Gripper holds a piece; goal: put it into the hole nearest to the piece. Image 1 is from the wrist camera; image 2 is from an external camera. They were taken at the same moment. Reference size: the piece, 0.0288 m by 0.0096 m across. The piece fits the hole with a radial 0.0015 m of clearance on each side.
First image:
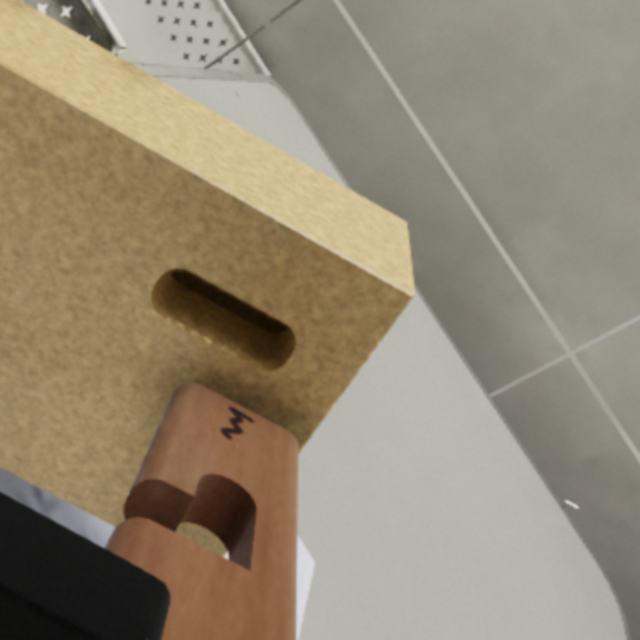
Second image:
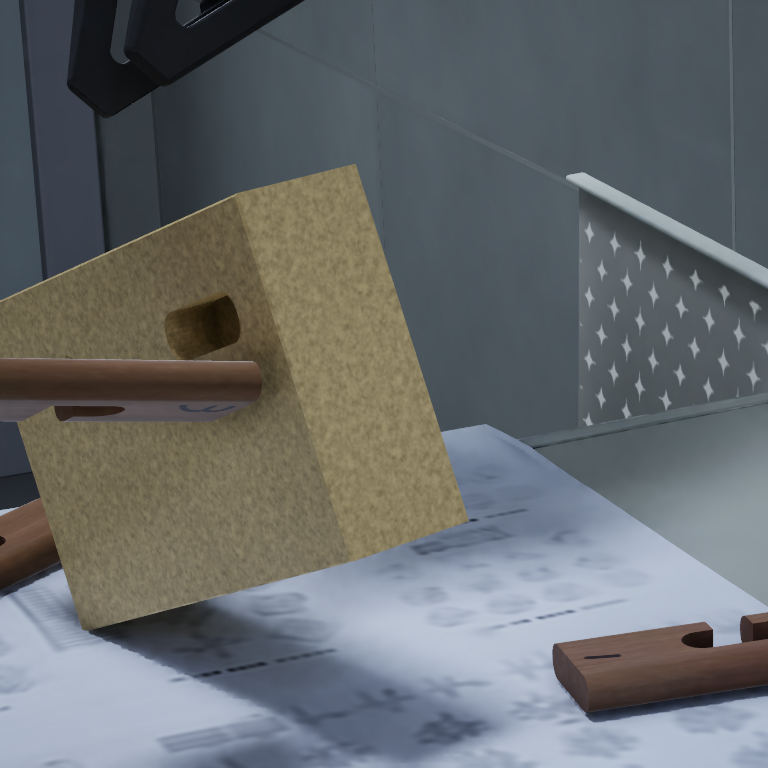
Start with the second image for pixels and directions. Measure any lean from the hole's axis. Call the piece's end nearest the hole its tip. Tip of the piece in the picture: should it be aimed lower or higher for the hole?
higher
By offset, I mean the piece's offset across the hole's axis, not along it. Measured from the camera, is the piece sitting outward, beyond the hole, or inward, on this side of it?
Inward
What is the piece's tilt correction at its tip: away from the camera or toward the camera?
The tip needs 3.8° away from the camera.
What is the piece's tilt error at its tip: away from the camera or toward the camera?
The tip is off by 3.8° toward the camera.
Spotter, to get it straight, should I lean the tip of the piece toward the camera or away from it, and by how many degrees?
Away from the camera, 3.8°
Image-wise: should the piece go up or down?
Up
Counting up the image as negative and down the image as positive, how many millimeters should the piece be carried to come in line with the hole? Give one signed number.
-16.6 mm
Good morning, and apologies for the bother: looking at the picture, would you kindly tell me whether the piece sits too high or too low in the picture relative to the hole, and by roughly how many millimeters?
Too low, by 16.6 mm
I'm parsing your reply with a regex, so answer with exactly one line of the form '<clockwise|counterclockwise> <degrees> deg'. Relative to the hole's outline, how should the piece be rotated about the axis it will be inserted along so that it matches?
clockwise 2.5 deg
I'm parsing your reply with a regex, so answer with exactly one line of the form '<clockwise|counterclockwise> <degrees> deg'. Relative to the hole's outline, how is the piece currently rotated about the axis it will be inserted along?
counterclockwise 2.5 deg
